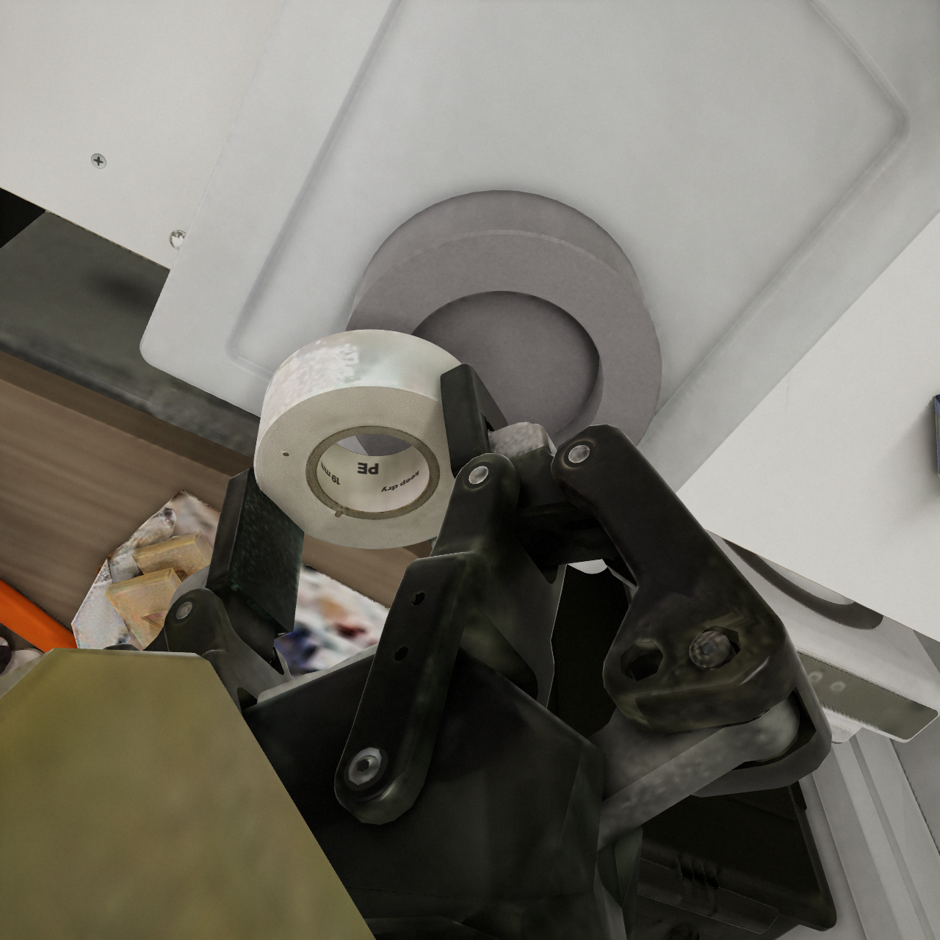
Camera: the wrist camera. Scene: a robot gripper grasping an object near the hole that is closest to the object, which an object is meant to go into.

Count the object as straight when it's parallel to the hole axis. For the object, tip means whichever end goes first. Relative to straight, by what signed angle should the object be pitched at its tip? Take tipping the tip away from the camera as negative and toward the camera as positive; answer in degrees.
-9.1°

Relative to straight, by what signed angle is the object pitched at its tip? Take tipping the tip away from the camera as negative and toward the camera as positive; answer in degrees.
+9.1°
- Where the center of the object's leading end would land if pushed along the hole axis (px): [386, 360]
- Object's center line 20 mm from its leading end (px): [373, 475]
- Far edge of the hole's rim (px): [487, 471]
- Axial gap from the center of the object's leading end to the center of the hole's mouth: 30.0 mm
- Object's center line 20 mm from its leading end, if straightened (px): [365, 464]
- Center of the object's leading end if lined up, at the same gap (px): [499, 447]
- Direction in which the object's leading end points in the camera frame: [-0.05, -0.71, 0.71]
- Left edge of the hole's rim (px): [395, 377]
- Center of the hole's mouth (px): [499, 387]

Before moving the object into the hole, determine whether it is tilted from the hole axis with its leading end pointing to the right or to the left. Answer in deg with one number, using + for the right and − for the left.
-5.3

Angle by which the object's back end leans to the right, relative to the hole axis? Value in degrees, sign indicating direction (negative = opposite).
+5.3

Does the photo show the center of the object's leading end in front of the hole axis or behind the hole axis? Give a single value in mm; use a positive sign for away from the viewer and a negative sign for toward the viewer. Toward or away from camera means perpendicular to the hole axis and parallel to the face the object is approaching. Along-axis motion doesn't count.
-5.1
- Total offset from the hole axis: 32.2 mm
